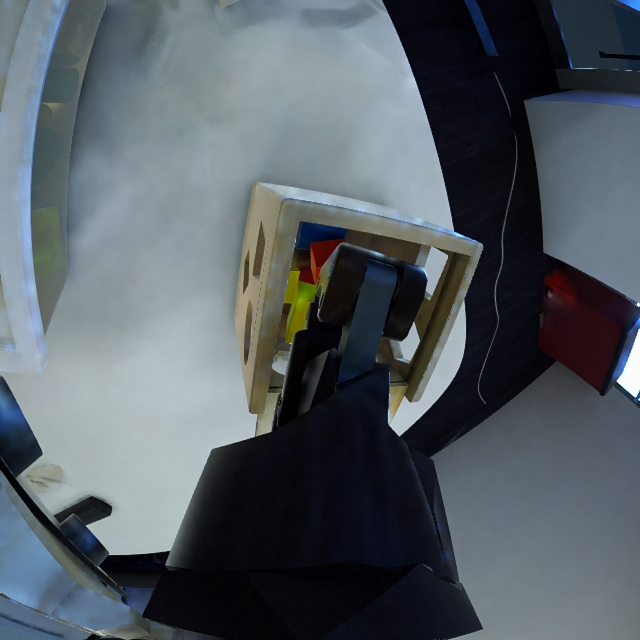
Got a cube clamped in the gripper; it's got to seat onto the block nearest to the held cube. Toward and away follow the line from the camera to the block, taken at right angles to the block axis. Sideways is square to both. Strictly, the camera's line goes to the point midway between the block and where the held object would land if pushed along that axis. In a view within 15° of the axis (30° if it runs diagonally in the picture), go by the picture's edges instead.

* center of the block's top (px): (279, 286)
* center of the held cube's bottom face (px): (314, 306)
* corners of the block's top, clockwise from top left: (263, 267), (300, 271), (294, 304), (258, 302)
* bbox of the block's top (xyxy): [258, 267, 300, 304]
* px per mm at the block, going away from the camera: 1.1
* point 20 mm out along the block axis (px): (284, 296)
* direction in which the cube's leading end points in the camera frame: [-0.04, -0.46, 0.89]
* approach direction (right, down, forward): [-0.30, -0.47, 0.83]
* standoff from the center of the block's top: 46.8 mm
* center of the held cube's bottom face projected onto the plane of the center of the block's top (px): (297, 280)

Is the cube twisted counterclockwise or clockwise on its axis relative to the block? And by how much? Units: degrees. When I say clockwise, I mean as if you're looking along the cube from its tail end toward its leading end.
5° clockwise

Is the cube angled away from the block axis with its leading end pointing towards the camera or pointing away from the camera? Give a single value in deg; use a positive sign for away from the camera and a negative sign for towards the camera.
8

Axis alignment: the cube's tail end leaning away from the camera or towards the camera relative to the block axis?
towards

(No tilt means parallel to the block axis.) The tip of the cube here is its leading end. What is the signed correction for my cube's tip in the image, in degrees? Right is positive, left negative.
-13°
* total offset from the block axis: 15.3 mm
